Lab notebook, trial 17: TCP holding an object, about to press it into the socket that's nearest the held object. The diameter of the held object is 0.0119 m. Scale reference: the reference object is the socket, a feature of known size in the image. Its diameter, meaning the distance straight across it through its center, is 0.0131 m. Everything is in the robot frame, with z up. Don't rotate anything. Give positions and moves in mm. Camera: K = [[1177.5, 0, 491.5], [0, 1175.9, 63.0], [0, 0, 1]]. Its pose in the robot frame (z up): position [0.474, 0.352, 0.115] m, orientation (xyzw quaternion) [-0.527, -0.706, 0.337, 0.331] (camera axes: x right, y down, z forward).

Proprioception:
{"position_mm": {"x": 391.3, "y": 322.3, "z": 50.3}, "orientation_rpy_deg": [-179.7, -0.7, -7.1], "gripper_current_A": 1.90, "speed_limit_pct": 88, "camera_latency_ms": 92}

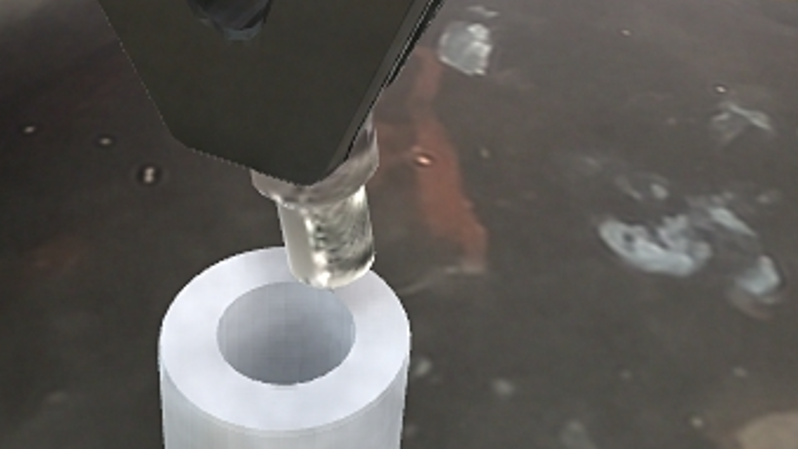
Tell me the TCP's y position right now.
322.3
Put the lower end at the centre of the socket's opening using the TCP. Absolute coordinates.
{"x": 398.3, "y": 320.3, "z": 47.0}
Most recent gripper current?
1.90 A
